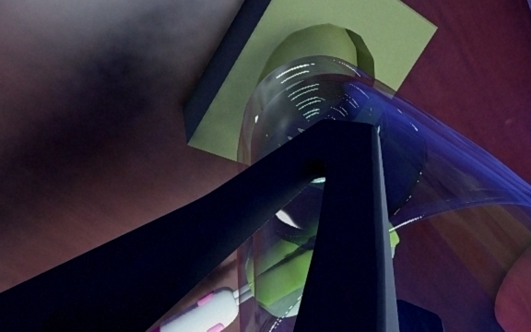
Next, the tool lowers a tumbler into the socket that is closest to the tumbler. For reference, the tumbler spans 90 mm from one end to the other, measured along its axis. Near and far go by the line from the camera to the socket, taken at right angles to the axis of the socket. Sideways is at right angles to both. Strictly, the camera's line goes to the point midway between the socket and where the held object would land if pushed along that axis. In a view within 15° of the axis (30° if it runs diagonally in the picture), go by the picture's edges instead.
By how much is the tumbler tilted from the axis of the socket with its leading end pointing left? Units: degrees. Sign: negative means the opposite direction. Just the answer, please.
-6
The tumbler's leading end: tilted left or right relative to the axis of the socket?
Right
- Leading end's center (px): x=309, y=116
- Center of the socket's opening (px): x=318, y=84
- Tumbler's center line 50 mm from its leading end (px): x=355, y=201
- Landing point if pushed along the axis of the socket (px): x=289, y=90
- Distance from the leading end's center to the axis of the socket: 16.8 mm
